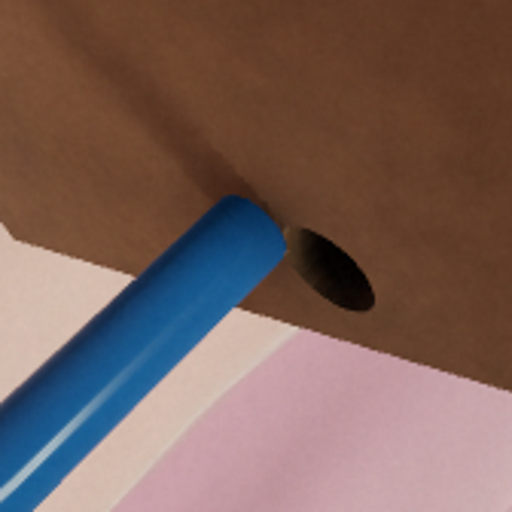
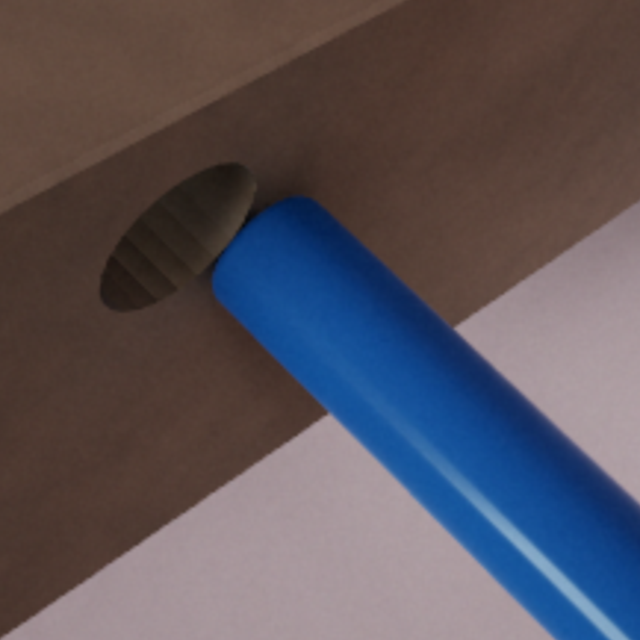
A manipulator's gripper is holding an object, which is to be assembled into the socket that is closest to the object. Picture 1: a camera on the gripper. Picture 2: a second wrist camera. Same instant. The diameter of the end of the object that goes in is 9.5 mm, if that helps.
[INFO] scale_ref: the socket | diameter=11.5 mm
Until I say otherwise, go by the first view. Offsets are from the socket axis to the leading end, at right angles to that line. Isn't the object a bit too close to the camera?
No
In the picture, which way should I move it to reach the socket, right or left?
right
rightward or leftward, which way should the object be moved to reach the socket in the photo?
rightward
